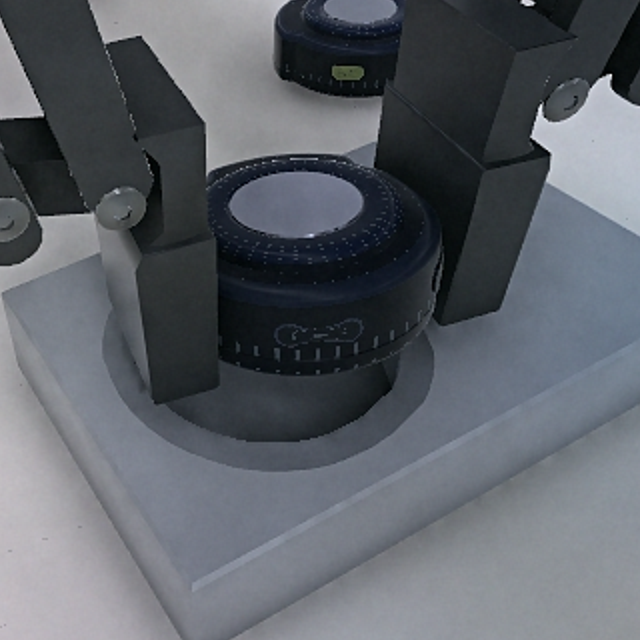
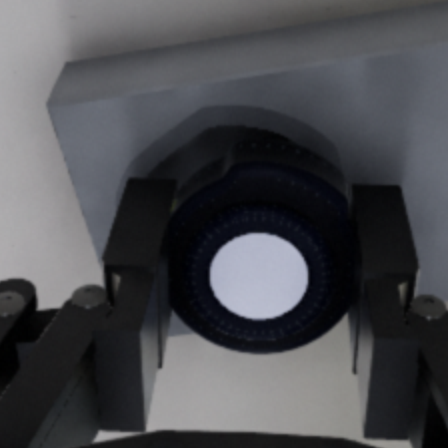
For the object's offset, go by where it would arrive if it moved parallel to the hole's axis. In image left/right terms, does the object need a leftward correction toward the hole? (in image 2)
Yes
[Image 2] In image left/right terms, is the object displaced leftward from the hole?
No
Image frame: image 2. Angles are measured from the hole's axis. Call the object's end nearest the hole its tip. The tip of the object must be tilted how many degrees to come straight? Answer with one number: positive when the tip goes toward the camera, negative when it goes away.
+8.6°
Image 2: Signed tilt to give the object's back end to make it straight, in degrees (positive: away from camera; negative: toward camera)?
+8.6°
